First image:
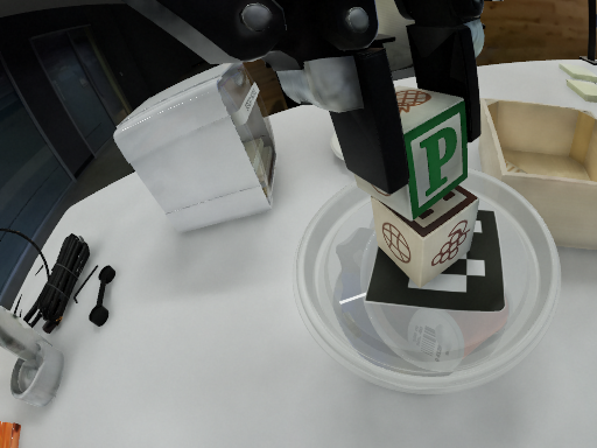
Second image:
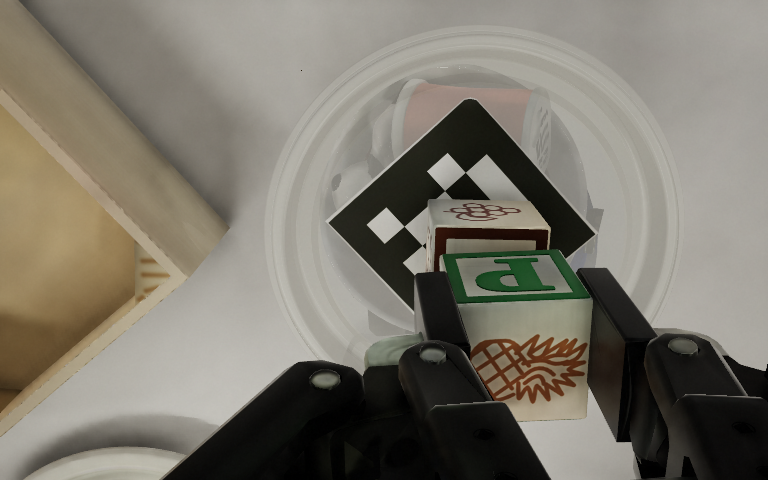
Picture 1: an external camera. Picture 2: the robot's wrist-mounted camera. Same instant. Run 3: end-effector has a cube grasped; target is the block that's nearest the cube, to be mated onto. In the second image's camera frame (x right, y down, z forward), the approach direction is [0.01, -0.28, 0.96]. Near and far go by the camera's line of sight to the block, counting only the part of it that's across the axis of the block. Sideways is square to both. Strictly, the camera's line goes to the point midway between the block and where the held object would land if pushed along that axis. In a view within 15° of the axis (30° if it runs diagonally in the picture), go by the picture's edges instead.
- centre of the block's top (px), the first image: [424, 195]
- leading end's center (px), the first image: [412, 182]
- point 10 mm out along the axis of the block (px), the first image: [424, 172]
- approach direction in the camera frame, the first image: [0.29, 0.70, 0.66]
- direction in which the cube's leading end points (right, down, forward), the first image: [0.34, 0.71, 0.61]
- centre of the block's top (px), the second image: [488, 282]
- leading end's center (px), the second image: [498, 305]
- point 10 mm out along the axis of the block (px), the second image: [493, 295]
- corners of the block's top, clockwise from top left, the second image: [432, 224], [552, 226], [543, 337], [428, 335]
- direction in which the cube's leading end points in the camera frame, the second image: [-0.02, -0.34, 0.94]
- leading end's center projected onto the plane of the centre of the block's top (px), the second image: [496, 298]
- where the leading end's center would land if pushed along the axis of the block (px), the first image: [412, 192]

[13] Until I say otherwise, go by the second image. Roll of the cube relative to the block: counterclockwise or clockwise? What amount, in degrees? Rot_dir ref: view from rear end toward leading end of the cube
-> counterclockwise, 3°

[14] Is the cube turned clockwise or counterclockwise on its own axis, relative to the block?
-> counterclockwise

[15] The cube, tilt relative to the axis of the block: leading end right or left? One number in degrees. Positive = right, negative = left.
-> 0

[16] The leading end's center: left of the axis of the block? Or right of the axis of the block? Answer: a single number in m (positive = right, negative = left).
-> 0.0003

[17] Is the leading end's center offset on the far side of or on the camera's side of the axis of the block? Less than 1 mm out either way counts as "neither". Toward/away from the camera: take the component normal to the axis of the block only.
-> far side

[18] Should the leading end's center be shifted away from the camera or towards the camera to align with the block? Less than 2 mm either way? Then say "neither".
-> towards

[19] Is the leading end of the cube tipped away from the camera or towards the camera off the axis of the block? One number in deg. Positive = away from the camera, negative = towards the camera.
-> -4

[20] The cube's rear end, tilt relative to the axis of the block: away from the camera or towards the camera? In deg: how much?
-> away, 4°

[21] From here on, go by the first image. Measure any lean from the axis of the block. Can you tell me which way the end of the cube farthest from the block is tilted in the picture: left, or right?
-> Left

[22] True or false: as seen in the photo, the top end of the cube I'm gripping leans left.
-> True

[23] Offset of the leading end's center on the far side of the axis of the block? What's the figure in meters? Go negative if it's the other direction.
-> 0.0018

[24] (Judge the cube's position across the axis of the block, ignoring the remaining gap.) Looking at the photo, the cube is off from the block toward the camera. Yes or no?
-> No
